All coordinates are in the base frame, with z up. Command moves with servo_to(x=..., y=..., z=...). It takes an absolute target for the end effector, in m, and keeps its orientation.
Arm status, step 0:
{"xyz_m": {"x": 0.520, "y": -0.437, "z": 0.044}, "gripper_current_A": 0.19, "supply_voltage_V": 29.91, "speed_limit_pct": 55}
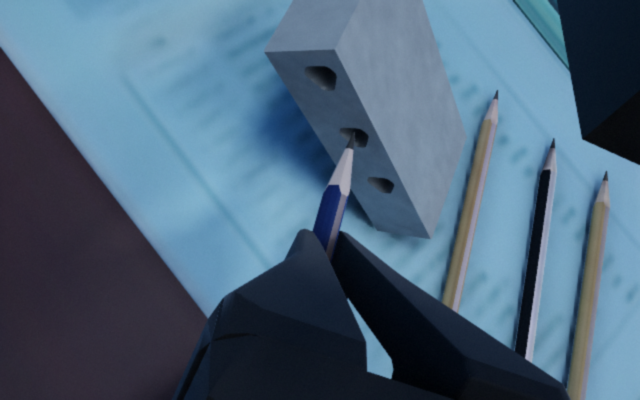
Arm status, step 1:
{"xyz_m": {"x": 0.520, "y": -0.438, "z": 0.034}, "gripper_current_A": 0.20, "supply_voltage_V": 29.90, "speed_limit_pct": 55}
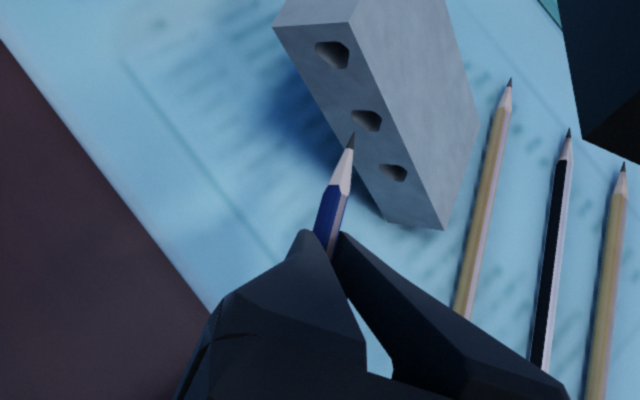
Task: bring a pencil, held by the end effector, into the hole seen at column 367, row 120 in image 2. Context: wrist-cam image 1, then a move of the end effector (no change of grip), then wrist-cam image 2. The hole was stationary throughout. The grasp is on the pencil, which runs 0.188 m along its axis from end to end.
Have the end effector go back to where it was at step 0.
servo_to(x=0.520, y=-0.437, z=0.044)

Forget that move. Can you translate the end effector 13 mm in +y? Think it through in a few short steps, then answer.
Now at {"x": 0.520, "y": -0.438, "z": 0.034}
Move by {"x": 0.000, "y": 0.013, "z": 0.000}
x: 0.520 + 0.000 = 0.520
y: -0.438 + 0.013 = -0.425
z: 0.034 + 0.000 = 0.034
So: servo_to(x=0.520, y=-0.425, z=0.034)
